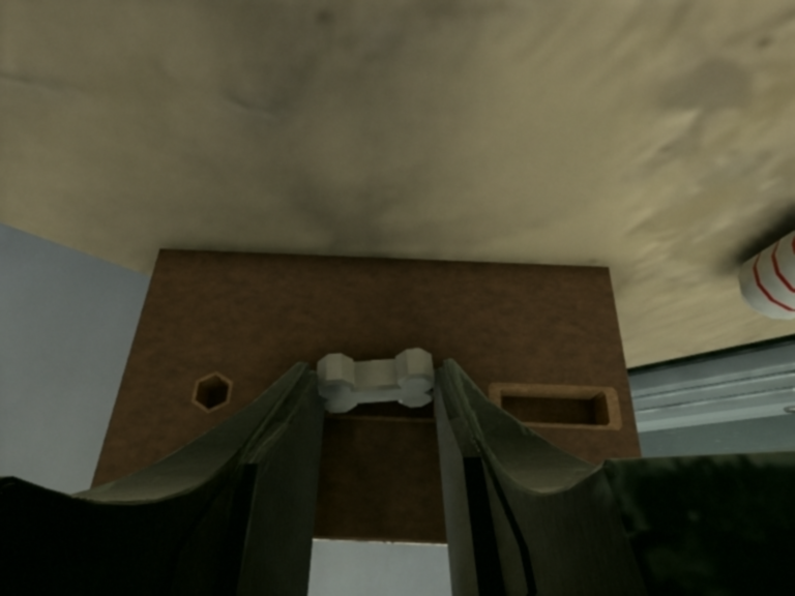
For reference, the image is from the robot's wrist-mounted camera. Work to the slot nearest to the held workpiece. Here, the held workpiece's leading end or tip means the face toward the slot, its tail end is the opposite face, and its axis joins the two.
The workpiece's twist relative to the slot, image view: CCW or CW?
CCW
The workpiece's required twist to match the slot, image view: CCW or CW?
CW
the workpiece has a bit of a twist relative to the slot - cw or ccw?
ccw
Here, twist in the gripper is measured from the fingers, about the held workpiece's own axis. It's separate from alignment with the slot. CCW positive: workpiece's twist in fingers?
+2°
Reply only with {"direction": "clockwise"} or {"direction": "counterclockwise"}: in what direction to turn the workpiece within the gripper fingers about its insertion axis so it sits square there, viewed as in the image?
{"direction": "clockwise"}
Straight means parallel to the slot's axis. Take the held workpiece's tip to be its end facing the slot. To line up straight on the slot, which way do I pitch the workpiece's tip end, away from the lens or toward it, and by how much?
Away from the lens, 15°
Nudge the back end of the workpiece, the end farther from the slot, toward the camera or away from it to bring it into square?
Toward the camera
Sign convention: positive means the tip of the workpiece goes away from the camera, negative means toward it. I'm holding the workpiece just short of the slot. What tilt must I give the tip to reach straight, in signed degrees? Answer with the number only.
15
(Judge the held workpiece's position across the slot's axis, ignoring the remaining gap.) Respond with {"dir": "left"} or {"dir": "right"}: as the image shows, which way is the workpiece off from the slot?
{"dir": "left"}
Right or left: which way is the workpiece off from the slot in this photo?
It's off to the left.
